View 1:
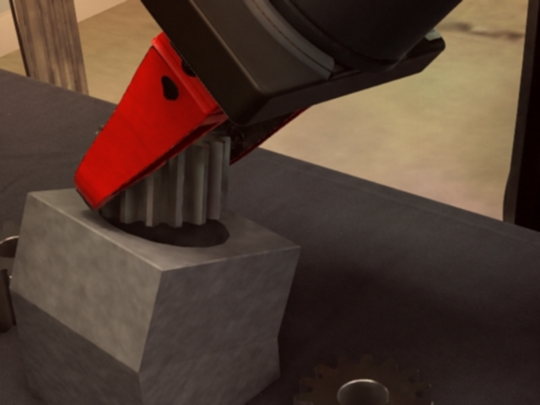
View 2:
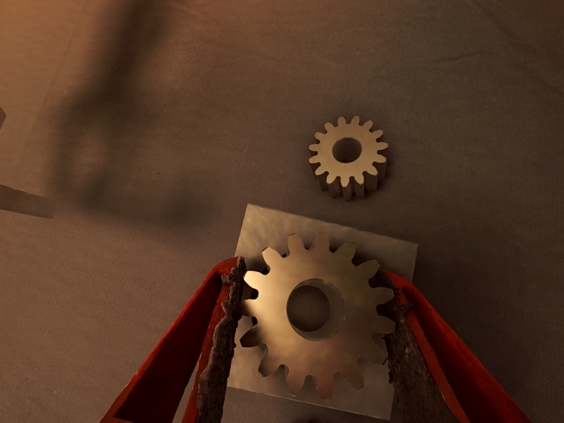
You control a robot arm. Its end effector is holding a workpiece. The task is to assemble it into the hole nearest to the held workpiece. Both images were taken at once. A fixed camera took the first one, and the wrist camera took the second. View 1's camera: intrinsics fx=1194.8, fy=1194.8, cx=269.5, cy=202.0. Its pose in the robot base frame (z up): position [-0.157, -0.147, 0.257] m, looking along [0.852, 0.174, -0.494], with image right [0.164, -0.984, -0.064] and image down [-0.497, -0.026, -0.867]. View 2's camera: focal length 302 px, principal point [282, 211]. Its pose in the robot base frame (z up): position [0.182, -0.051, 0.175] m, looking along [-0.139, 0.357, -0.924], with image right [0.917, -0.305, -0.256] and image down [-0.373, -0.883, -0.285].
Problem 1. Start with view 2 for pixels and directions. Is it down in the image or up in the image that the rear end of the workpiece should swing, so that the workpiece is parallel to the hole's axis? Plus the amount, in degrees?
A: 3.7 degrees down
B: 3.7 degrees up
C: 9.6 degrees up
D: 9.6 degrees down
D

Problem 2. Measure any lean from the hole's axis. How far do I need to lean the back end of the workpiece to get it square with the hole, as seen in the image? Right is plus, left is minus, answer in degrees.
4.0°

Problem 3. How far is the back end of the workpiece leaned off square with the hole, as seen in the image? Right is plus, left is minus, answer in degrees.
-4.0°

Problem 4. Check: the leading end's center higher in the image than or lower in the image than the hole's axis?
higher

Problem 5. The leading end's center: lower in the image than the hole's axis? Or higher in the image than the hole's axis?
higher

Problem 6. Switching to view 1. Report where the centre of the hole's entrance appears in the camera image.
[164, 220]

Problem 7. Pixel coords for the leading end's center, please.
[160, 207]

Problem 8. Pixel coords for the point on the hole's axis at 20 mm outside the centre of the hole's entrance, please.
[177, 162]

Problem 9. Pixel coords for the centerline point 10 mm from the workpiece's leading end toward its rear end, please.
[162, 177]

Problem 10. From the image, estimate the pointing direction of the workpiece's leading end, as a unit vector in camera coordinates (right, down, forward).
[-0.06, 0.96, 0.28]

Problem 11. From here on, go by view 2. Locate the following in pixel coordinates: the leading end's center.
[307, 307]

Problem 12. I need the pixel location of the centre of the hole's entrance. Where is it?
[309, 309]

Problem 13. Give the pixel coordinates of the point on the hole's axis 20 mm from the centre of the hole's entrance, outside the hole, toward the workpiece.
[321, 323]

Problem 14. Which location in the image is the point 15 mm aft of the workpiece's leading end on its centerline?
[312, 308]

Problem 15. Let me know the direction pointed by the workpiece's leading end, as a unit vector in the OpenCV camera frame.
[-0.01, 0.30, 0.96]

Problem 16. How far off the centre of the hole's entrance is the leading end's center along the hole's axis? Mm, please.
4 mm

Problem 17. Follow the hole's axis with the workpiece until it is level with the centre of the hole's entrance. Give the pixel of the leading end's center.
[306, 305]

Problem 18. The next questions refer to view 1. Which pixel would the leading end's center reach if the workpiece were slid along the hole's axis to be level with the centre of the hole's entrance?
[158, 220]
